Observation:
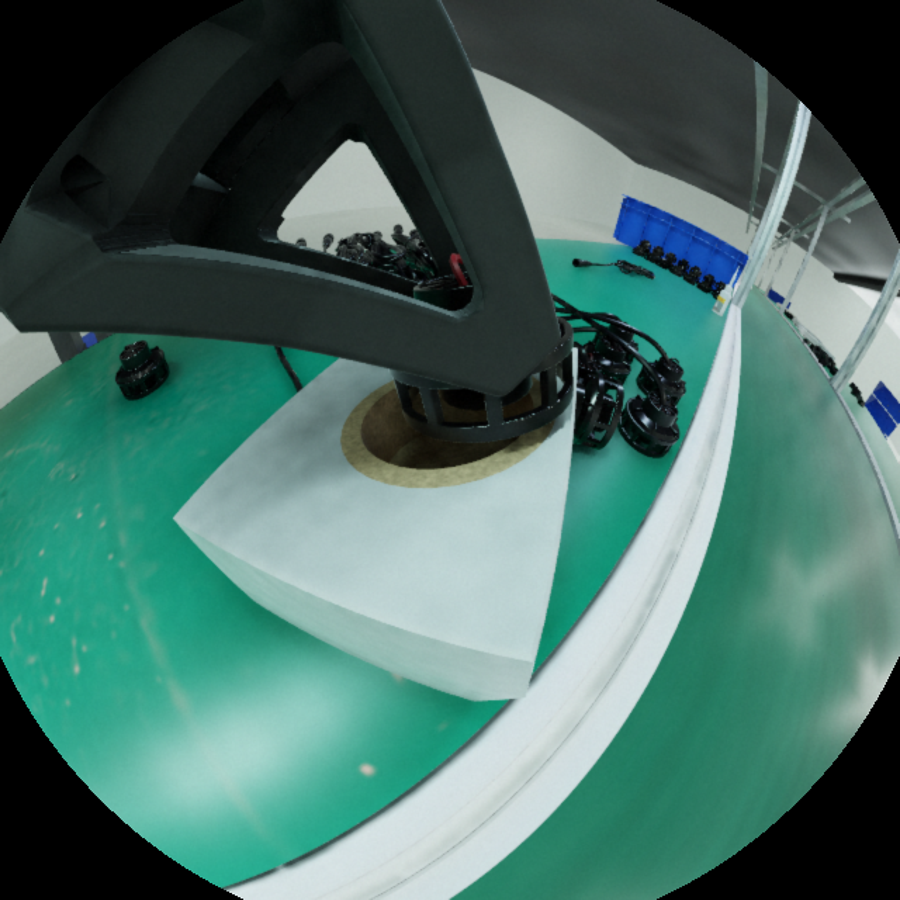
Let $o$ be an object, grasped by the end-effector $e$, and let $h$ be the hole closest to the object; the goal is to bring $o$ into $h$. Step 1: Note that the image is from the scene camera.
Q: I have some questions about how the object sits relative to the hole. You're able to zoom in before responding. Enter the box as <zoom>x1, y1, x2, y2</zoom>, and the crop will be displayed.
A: <zoom>340, 180, 750, 590</zoom>
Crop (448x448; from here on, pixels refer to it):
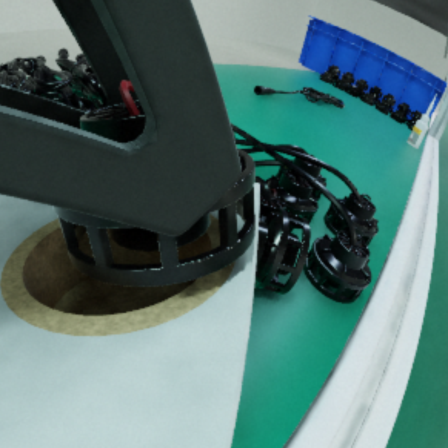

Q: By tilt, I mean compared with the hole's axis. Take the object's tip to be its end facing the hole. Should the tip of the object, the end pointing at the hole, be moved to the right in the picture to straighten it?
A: No

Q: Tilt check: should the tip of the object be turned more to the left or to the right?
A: left

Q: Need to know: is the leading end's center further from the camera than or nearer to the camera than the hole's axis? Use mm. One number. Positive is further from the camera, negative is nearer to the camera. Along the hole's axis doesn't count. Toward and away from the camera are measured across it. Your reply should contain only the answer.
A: -0.6

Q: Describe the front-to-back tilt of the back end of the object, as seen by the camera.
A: Leaning away from the camera

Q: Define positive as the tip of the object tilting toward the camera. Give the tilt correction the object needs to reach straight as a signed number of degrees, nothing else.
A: -3

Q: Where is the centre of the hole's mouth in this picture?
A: [114, 250]

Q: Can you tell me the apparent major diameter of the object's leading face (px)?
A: 187 px

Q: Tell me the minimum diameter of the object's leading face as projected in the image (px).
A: 89 px

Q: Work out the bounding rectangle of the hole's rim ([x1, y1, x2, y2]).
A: [22, 207, 212, 315]

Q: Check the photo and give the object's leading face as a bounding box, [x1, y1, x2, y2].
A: [68, 195, 254, 287]

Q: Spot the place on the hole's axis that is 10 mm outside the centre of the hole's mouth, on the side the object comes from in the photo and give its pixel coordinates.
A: [106, 208]

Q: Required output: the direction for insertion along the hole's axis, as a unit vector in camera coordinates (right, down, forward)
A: [0.15, 0.77, 0.62]

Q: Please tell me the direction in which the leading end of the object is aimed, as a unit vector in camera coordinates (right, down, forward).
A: [0.19, 0.79, 0.58]

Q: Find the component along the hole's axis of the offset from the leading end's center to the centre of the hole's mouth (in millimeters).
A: 3.2 mm

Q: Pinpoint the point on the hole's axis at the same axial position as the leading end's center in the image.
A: [112, 237]

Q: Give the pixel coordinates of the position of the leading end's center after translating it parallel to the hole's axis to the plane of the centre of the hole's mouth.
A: [162, 244]
